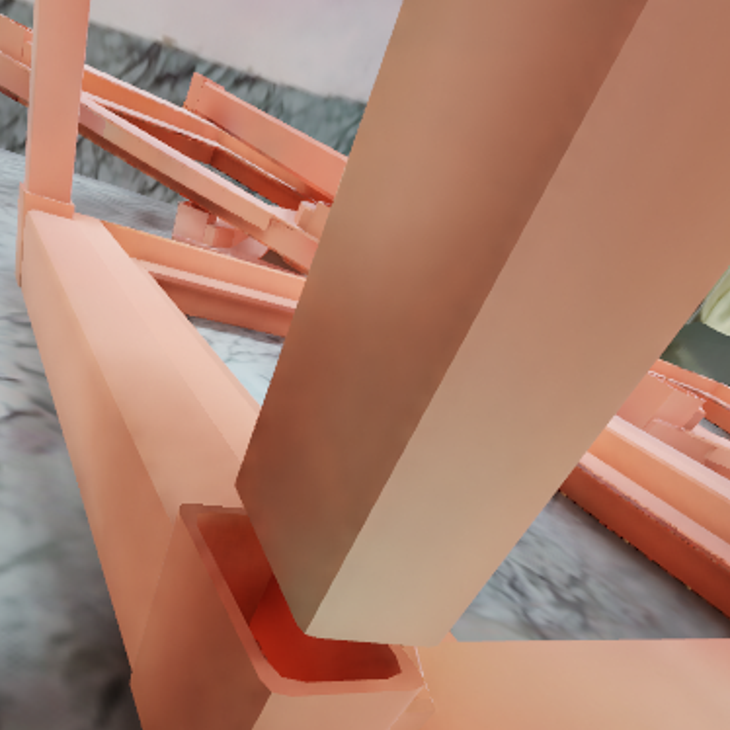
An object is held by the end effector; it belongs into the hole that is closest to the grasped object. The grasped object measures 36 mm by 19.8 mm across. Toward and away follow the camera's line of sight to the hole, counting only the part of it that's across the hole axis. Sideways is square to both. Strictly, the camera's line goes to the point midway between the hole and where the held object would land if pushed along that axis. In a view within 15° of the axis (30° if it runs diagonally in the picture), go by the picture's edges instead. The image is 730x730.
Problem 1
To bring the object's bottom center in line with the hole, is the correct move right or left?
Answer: left

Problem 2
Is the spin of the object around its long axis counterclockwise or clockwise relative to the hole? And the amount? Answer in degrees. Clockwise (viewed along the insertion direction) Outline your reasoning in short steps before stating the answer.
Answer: Across its bottom, its midline runs from (261, 545) to (384, 562)
Matched to the hole, that would run from (263, 550) to (380, 557)
So it's rolled about 7° clockwise
Answer: clockwise, 7°

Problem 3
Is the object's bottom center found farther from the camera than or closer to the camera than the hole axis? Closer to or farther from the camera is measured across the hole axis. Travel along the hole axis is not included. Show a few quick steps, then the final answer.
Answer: Bottom at (325, 554), hole at (289, 585)
Gap along the axis ≈ 5.0 mm
Pushed straight in, it lands at (311, 581)
Its miss has a component of 12.8 px farther from the camera
Scale that way ≈ 3.59 px/mm
Offset = 12.8 / 3.59 = 3.6 mm
Answer: farther

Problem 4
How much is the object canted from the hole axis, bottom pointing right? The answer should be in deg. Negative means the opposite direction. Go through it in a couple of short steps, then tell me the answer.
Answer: Bottom at (325, 554)
50 mm back along its center line: (574, 65)
If it were straight, that would be at (574, 65)
The difference has a component of 0.3 px right
At about 12.2 px/mm, that's 0.3 / 12.2 = 0.0 mm
Its top leans asin(0.0 / 50) = 0° that way
Answer: 0
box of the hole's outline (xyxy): [187, 509, 413, 685]
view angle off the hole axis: 59°
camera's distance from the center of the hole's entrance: 8.2 cm
